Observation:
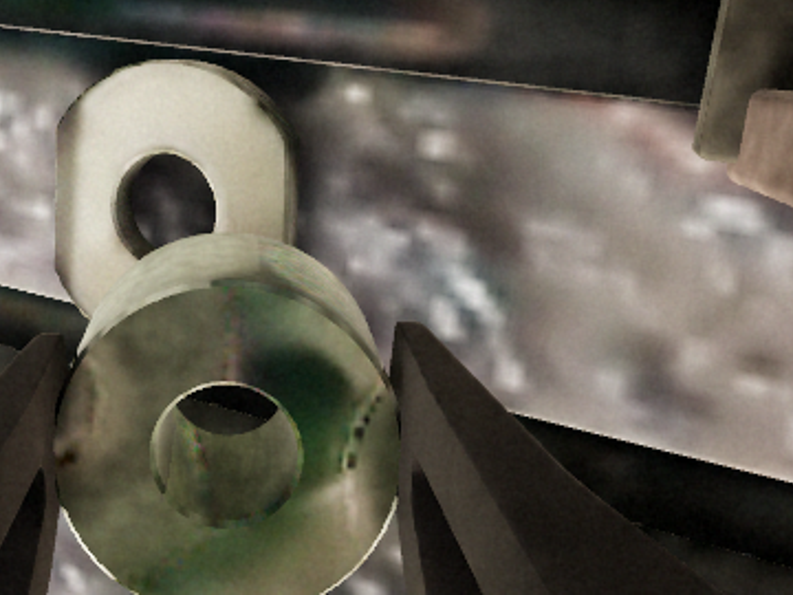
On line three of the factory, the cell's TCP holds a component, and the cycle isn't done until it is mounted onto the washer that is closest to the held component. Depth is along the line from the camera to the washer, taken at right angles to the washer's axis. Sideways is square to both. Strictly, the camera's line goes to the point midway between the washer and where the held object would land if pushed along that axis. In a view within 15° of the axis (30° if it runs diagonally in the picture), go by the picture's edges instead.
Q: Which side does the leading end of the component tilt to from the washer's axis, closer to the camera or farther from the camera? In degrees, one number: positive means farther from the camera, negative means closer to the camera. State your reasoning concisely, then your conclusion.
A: Leading end at (227, 376)
20 mm back along its center line: (225, 452)
If it were straight, that would be at (164, 432)
The difference has a component of 38.5 px closer to the camera
At about 7.63 px/mm, that's 38.5 / 7.63 = 5.0 mm
Its rear end leans asin(5.0 / 20) = 14° that way, so its leading end points farther from the camera
Final answer: 14
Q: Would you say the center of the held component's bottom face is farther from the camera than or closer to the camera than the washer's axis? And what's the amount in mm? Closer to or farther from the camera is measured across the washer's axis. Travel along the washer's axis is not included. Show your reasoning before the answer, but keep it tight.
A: Leading end at (227, 376), washer at (163, 209)
Gap along the axis ≈ 12.0 mm
Pushed straight on, it lands at (257, 350)
Its miss has a component of 14.8 px closer to the camera
Scale that way ≈ 5.98 px/mm
Offset = 14.8 / 5.98 = 2.5 mm
Final answer: Closer, 2.5 mm
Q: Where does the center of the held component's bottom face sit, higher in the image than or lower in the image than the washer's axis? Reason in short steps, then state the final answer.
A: Leading end at (227, 376), washer at (163, 209)
Gap along the axis ≈ 12.0 mm
Pushed straight on, it lands at (257, 350)
Its miss has a component of 169.2 px down in the image
Scale that way ≈ 6.76 px/mm
Offset = 169.2 / 6.76 = 25.0 mm
Final answer: Lower
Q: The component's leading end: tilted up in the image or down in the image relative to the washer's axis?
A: Up
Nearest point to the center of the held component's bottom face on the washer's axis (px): (126, 221)
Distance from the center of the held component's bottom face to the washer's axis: 25.1 mm
